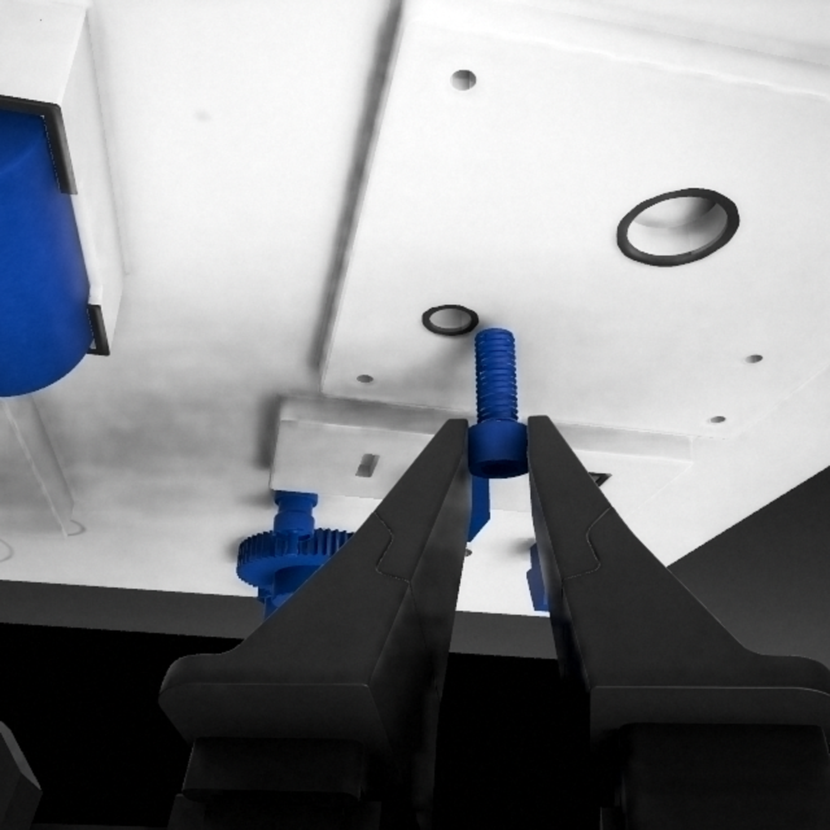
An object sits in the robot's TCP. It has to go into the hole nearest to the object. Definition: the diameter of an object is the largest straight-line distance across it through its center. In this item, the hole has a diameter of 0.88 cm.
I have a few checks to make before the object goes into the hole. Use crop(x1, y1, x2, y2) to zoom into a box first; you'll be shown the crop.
crop(370, 230, 640, 500)
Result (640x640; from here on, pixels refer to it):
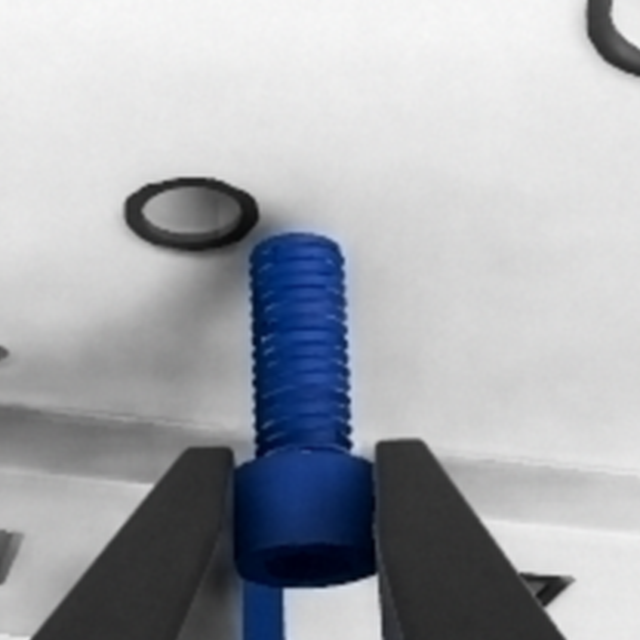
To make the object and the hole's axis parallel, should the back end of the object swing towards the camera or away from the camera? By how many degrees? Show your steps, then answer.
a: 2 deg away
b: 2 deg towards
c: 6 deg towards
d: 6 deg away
Leading end at (296, 254)
20 mm back along its center line: (304, 472)
If it were straight, that would be at (303, 462)
The difference has a component of 11.2 px away from the camera
At about 5.32 px/mm, that's 11.2 / 5.32 = 2.1 mm
Its back end leans asin(2.1 / 20) = 6° that way, so its leading end points towards the camera
So: c
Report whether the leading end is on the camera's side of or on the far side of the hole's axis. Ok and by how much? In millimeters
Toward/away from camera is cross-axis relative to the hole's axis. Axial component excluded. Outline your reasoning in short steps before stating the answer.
Leading end at (296, 254), hole at (191, 214)
Gap along the axis ≈ 4.8 mm
Pushed straight in, it lands at (295, 207)
Its miss has a component of 5.2 px towards the camera
Scale that way ≈ 6.26 px/mm
Offset = 5.2 / 6.26 = 0.8 mm
So: 0.8 mm to the camera's side
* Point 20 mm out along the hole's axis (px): (192, 416)
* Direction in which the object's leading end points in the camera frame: [0.00, -0.93, 0.36]
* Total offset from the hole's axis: 9.1 mm
